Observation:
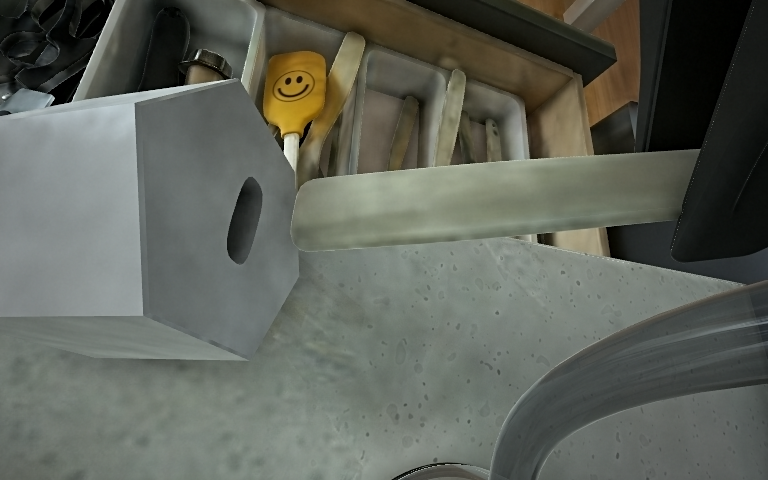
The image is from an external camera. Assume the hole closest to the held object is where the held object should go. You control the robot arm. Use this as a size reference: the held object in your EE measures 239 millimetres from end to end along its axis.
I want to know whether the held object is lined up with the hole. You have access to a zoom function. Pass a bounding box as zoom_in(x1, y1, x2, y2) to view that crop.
zoom_in(140, 30, 590, 480)
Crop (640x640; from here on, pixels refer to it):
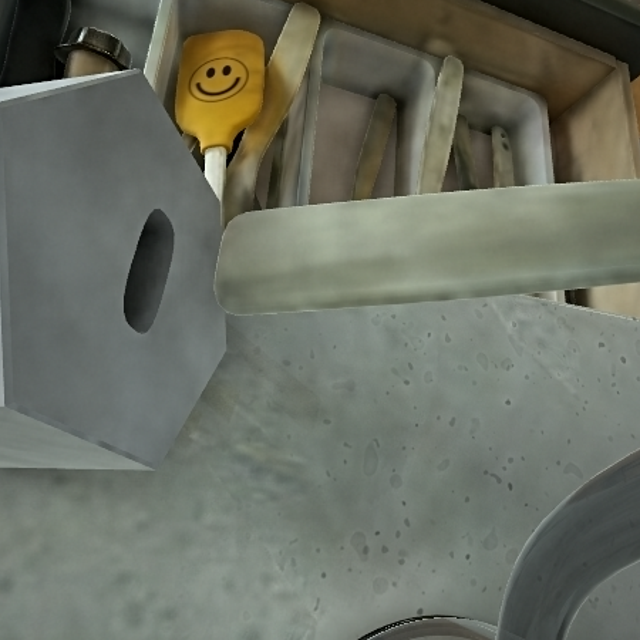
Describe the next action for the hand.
It's lined up and straight, so push it straight in.
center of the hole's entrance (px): [151, 268]
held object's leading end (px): [223, 263]
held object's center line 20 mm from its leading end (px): [350, 252]
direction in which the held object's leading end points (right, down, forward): [-0.98, 0.07, 0.18]
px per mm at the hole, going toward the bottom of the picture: 6.3
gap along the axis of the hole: 12 mm
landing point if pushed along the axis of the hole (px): [152, 267]
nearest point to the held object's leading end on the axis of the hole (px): [222, 264]
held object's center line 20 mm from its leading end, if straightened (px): [350, 255]
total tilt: 1.3 degrees
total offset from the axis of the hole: 0 mm
